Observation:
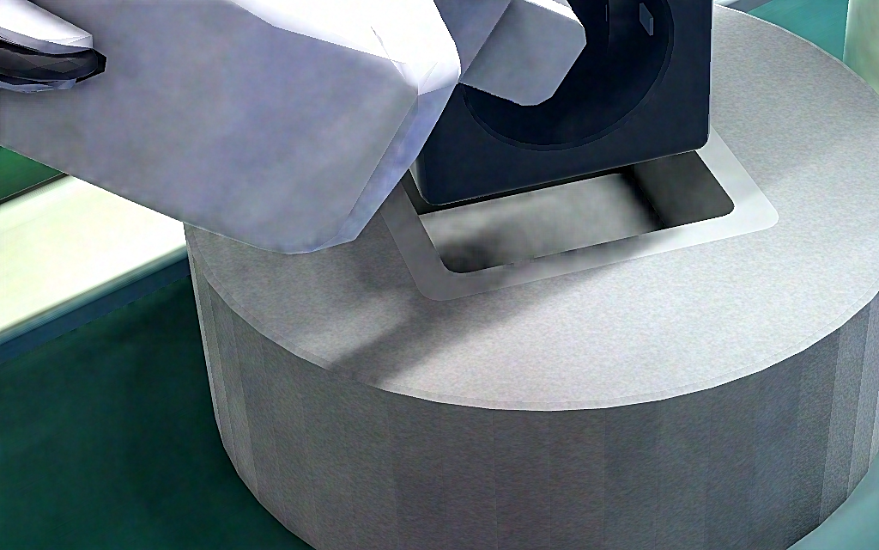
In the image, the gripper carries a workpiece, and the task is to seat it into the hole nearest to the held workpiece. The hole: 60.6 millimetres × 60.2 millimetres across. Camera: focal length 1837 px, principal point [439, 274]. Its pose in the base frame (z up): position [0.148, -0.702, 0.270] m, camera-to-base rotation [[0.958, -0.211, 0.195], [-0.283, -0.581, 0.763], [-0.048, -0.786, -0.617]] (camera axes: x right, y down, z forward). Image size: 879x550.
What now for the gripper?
Move the workpiece 3.4 mm right and 4.1 mm farther from the camera. Then slide it straight in.
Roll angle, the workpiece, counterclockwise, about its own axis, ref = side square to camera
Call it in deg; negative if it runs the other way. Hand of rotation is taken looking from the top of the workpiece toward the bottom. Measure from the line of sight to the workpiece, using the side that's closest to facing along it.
15.1
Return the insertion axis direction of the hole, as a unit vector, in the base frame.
[0.00, 0.00, -1.00]
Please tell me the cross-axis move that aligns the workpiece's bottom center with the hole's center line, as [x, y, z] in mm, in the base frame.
[4.5, 2.8, 0.0]
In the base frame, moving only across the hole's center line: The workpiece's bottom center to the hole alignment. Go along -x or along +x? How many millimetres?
+x, 4.5 mm
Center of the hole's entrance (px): [545, 161]
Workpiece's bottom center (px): [528, 107]
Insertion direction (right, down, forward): [0.05, 0.79, 0.62]
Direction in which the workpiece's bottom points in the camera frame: [0.07, 0.77, 0.63]
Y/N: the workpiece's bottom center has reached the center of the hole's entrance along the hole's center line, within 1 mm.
No
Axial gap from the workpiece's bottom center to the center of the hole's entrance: 16.1 mm
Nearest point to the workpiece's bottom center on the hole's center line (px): [544, 95]
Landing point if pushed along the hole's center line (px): [529, 173]
